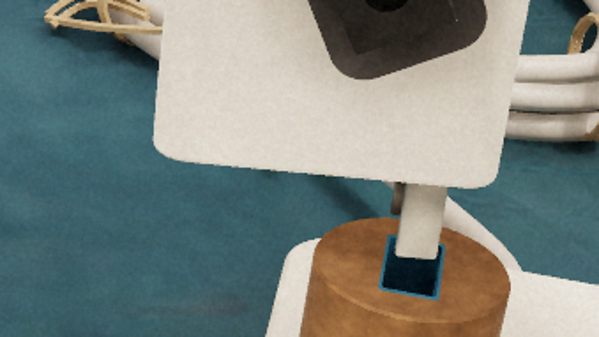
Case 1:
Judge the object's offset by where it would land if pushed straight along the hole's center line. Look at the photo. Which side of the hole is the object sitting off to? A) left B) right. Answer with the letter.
A
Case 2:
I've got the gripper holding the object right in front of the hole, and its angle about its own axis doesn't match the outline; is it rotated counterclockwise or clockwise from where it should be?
It's rotated 8.0° counterclockwise from where it should be.
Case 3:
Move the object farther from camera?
Yes
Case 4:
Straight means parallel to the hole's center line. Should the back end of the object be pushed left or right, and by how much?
Right, 1.6°
